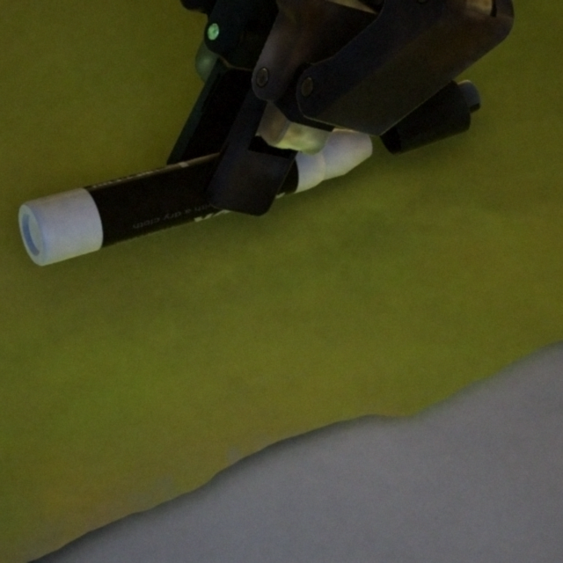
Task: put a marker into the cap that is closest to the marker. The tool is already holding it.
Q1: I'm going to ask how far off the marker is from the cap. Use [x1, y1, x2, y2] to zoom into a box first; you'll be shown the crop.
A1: [270, 30, 450, 210]
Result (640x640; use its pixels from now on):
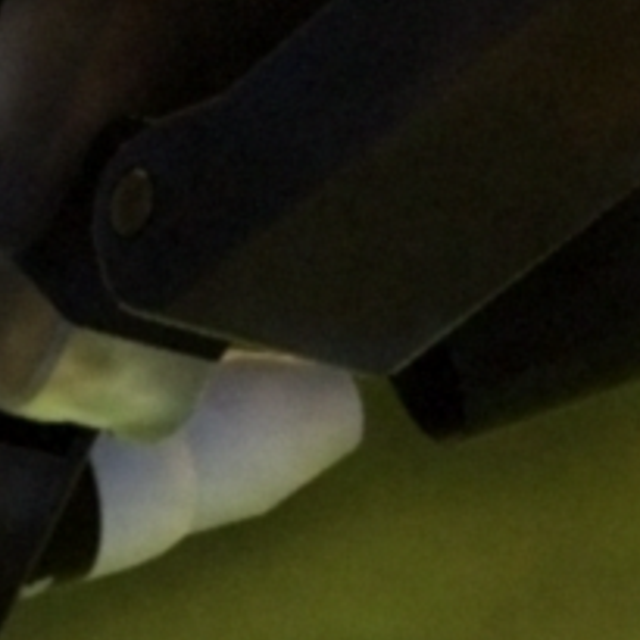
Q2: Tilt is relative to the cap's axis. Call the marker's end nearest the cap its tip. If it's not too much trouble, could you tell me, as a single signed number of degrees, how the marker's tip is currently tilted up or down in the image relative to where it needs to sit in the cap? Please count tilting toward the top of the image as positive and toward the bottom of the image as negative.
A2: -8°
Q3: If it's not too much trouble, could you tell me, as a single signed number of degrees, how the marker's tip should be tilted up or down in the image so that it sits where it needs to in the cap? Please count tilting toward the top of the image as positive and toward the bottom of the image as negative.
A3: +8°
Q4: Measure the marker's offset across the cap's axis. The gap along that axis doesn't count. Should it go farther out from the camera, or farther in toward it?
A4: Farther in toward the camera, 8.3 mm.
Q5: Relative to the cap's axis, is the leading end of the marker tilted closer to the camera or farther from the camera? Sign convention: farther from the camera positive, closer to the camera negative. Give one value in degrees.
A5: 8
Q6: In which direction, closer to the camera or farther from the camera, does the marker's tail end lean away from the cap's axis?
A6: closer
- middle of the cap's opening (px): (421, 364)
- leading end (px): (338, 404)
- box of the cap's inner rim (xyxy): [375, 284, 468, 443]
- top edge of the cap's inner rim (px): (386, 284)
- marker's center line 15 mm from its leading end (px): (188, 445)
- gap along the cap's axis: 5.1 mm
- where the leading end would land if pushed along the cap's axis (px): (389, 382)
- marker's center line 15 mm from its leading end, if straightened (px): (188, 472)
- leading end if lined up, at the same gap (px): (370, 387)
